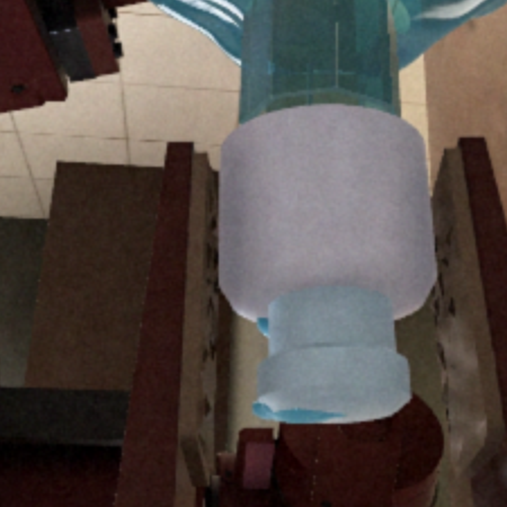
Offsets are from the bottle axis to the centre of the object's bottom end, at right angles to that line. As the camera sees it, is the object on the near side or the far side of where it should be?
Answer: the near side

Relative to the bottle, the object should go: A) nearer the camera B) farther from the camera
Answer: B
